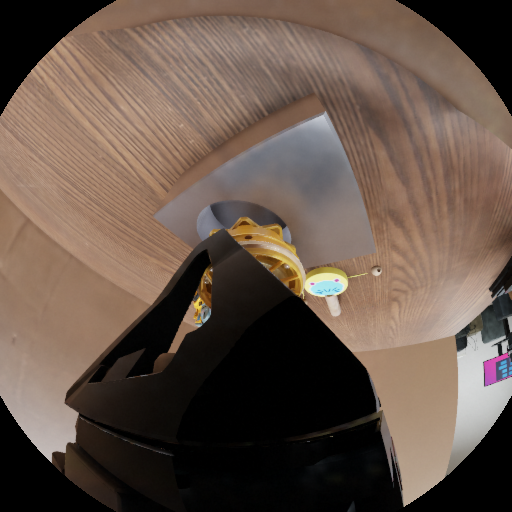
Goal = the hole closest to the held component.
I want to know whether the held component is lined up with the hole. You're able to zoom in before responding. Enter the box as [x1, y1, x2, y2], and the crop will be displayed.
[90, 130, 300, 340]
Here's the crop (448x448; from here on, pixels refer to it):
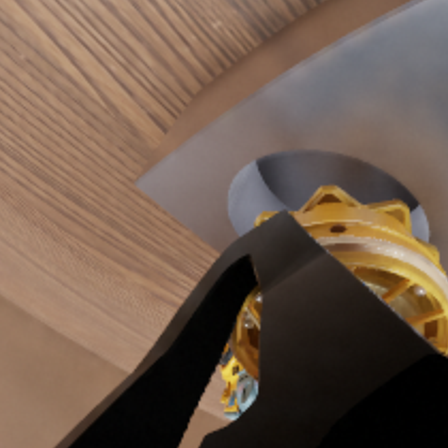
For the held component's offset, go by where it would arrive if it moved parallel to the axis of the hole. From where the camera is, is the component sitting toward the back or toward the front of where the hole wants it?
back
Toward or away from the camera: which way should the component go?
Toward the camera
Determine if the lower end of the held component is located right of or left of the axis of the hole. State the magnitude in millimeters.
Right, 6 mm
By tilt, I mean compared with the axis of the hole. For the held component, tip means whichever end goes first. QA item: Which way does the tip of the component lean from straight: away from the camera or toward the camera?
The tip leans 17° away from the camera.
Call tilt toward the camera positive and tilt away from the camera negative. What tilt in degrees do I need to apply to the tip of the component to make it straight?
+17°
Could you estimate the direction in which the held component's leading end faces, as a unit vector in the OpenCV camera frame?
[-0.06, -0.65, 0.75]
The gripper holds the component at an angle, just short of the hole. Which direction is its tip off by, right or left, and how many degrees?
Left, 9 degrees
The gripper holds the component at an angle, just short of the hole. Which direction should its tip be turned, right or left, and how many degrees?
Right, 9 degrees
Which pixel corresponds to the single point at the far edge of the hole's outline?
(313, 282)
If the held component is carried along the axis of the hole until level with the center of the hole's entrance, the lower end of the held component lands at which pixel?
(344, 245)
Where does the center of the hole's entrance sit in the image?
(324, 229)
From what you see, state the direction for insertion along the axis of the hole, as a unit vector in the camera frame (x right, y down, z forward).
[0.16, -0.81, 0.56]
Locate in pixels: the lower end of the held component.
(338, 271)
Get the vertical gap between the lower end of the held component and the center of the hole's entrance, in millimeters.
9 mm
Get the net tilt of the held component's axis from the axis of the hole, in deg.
19 degrees
